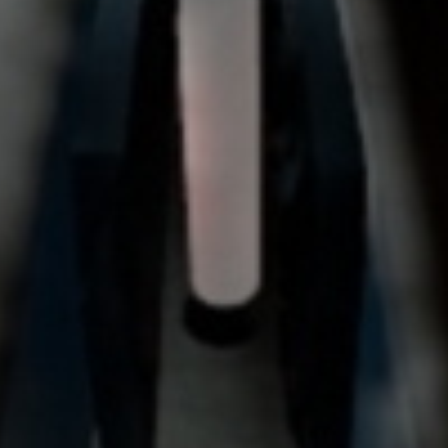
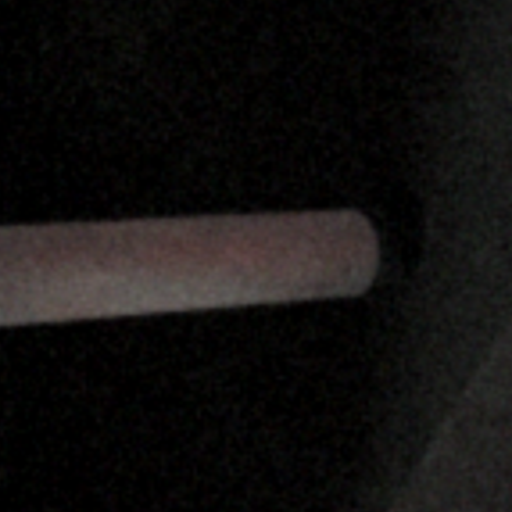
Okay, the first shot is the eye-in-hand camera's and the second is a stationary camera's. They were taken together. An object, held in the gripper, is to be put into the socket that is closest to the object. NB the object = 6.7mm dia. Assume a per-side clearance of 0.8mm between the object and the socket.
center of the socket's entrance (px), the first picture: (222, 314)
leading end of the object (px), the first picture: (225, 284)
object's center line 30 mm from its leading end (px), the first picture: (219, 47)
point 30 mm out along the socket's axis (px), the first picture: (218, 99)
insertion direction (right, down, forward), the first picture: [0.01, 0.78, 0.62]
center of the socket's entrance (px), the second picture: (393, 231)
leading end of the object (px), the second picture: (358, 251)
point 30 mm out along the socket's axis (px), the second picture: (26, 228)
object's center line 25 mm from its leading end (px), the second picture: (51, 272)
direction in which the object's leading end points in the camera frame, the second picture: [0.75, -0.04, 0.66]
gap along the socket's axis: 2.3 mm
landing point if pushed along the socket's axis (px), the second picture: (382, 251)
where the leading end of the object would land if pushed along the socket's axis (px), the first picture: (225, 297)

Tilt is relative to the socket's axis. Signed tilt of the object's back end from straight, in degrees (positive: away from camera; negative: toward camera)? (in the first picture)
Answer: +4°

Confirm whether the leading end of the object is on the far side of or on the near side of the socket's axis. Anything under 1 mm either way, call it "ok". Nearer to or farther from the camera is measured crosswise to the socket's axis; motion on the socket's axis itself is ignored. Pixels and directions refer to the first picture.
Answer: far side

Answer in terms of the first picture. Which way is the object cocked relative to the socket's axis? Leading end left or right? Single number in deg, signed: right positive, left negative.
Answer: 0

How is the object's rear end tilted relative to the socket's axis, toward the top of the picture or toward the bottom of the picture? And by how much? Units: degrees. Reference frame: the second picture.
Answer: down, 3°

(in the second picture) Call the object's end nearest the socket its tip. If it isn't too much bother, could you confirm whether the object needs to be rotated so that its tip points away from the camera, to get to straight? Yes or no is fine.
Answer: Yes
